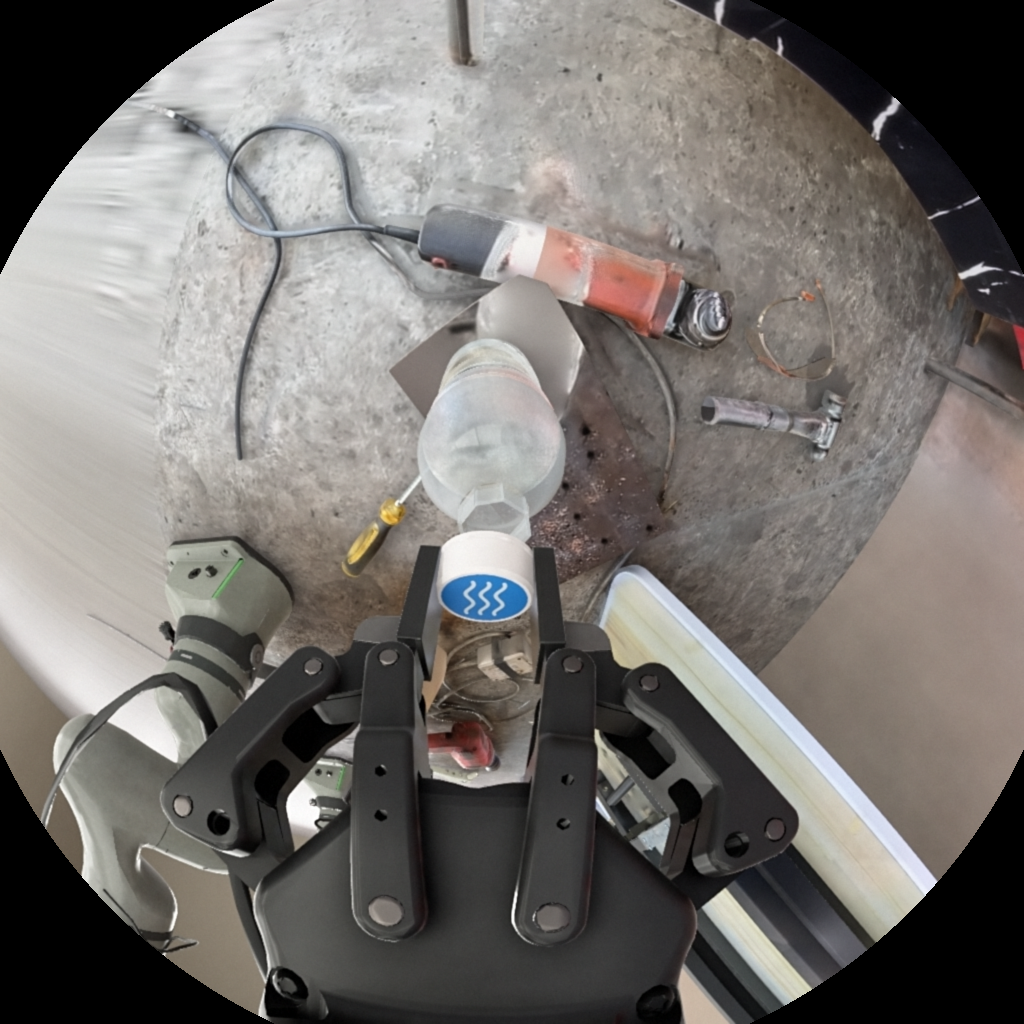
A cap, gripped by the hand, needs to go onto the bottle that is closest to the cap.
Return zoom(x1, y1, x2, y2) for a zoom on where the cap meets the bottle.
zoom(410, 490, 580, 660)
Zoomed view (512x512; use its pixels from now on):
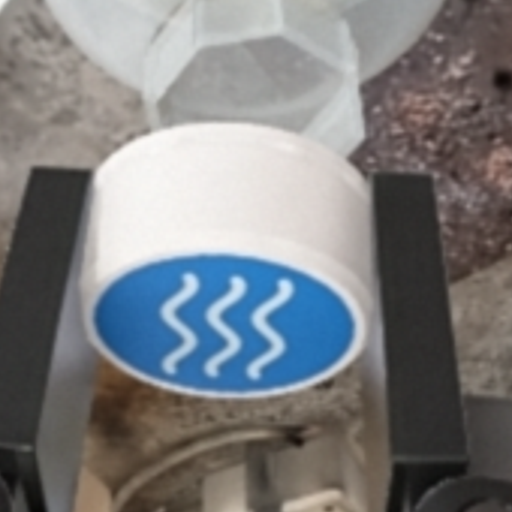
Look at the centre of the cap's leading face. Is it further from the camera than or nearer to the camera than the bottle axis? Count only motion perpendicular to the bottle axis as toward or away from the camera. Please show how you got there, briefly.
Leading end at (231, 220), bottle at (255, 118)
Gap along the axis ≈ 13.0 mm
Pushed straight on, it lands at (229, 148)
Its miss has a component of 28.1 px further from the camera
Scale that way ≈ 6.89 px/mm
Offset = 28.1 / 6.89 = 4.1 mm
=> further
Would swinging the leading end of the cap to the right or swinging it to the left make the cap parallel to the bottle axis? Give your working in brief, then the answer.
Leading end at (231, 220)
10 mm back along its center line: (226, 297)
If it were straight, that would be at (233, 285)
The difference has a component of 7.5 px to the left
At about 9.75 px/mm, that's 7.5 / 9.75 = 0.8 mm
Its tail end leans asin(0.8 / 10) = 5° that way, so its leading end points to the right
=> left
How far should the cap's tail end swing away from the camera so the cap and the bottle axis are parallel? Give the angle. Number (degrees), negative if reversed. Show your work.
Leading end at (231, 220)
10 mm back along its center line: (226, 297)
If it were straight, that would be at (233, 285)
The difference has a component of 13.6 px further from the camera
At about 6.93 px/mm, that's 13.6 / 6.93 = 2.0 mm
Its tail end leans asin(2.0 / 10) = 12° that way, so its leading end points nearer to the camera
=> -12
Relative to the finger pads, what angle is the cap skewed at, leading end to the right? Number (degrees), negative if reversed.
0
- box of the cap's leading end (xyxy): [87, 123, 377, 301]
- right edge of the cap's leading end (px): (378, 222)
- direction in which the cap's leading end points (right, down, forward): [0.01, -0.70, 0.71]
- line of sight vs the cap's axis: 53 degrees
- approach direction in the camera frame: [-0.07, -0.55, 0.83]
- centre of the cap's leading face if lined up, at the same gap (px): (259, 190)
